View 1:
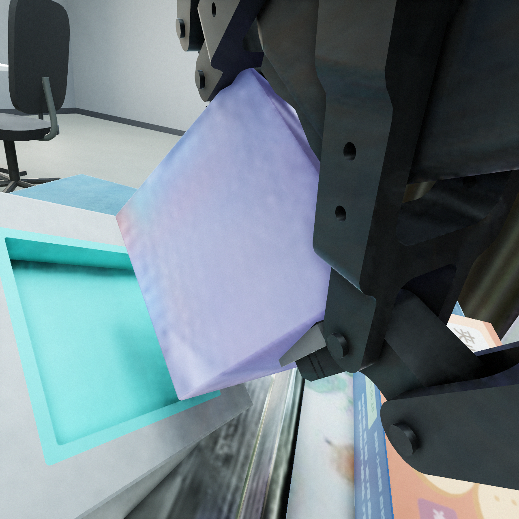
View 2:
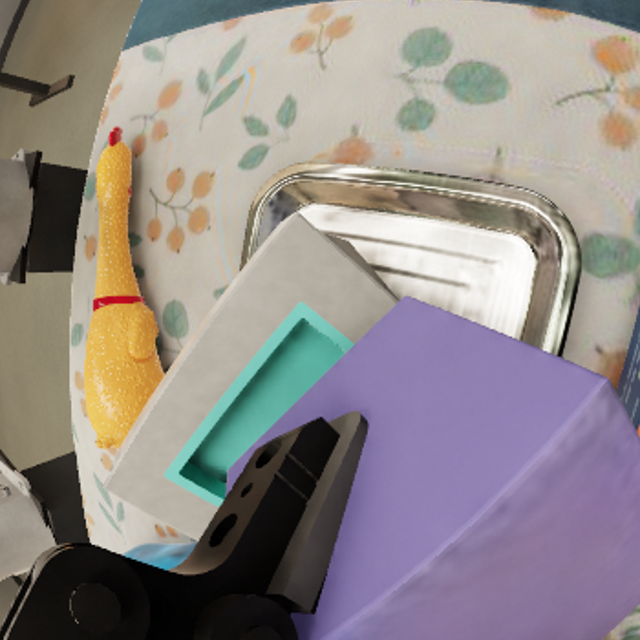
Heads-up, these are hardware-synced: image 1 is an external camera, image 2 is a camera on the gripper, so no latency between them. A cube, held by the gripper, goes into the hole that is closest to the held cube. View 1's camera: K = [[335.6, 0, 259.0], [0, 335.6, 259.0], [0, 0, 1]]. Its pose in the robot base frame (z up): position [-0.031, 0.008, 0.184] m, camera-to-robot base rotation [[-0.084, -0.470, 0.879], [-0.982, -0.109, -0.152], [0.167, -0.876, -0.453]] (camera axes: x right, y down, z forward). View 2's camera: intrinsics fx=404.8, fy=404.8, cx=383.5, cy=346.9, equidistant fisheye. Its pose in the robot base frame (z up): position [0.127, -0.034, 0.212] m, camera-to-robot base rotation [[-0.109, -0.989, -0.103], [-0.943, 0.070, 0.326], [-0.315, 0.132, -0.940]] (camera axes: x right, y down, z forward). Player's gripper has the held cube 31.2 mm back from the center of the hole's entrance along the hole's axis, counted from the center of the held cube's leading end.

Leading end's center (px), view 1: [216, 299]
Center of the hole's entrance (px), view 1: [124, 324]
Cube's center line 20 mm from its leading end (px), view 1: [250, 273]
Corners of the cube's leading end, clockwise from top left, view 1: [113, 215], [234, 238], [298, 367], [181, 414]
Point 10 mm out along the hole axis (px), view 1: [140, 312]
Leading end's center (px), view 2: [397, 455]
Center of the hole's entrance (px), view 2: [315, 450]
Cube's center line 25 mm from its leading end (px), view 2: [429, 503]
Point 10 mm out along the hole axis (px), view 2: [322, 463]
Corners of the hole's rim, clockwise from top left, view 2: [295, 311], [438, 423], [334, 552], [178, 474]
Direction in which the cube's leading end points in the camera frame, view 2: [-0.30, -0.25, 0.92]
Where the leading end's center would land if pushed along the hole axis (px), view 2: [361, 418]
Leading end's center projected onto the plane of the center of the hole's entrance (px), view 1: [165, 333]

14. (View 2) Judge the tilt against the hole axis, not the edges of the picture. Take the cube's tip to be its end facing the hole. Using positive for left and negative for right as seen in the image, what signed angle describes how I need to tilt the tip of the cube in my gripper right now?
5°

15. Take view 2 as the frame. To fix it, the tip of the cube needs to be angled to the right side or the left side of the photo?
It needs to be angled to the left side.

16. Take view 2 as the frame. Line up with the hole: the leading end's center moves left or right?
Left

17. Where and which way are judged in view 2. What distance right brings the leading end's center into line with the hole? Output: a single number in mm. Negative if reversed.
-18

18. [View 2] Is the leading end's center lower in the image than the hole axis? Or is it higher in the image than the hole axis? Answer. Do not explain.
Higher

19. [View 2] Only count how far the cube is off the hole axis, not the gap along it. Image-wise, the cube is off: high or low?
High

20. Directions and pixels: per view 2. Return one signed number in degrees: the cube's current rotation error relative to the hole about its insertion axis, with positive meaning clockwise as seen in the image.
4

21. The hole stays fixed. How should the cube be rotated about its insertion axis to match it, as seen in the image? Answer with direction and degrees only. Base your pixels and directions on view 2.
counterclockwise 4 degrees

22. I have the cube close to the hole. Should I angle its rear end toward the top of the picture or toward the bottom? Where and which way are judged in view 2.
Top

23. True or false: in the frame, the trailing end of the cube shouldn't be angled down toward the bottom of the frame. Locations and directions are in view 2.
True
